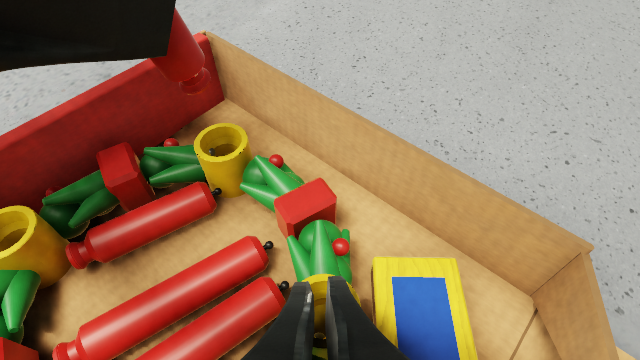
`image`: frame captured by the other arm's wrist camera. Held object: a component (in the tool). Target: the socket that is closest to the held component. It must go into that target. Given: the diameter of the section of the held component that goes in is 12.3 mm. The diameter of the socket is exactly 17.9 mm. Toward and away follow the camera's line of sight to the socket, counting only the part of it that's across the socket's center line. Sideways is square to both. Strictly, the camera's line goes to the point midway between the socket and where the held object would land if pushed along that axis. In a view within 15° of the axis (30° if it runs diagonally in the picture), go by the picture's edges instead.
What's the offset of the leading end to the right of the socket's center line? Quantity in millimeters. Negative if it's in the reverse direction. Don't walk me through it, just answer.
-2
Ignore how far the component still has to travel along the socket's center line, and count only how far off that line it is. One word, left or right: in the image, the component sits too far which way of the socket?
left
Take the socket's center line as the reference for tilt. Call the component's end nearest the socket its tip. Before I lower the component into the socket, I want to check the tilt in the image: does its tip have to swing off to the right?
No
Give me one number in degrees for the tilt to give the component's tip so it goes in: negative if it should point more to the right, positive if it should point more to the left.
+13°
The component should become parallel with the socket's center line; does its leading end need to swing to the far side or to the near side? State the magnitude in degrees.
near side, 6°
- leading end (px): (197, 83)
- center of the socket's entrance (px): (220, 141)
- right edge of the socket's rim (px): (241, 135)
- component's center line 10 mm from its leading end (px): (183, 64)
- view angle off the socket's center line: 46°
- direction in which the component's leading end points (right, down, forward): [0.19, 0.45, 0.87]
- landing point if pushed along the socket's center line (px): (217, 142)
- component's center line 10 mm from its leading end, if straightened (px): (189, 60)
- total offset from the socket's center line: 2 mm
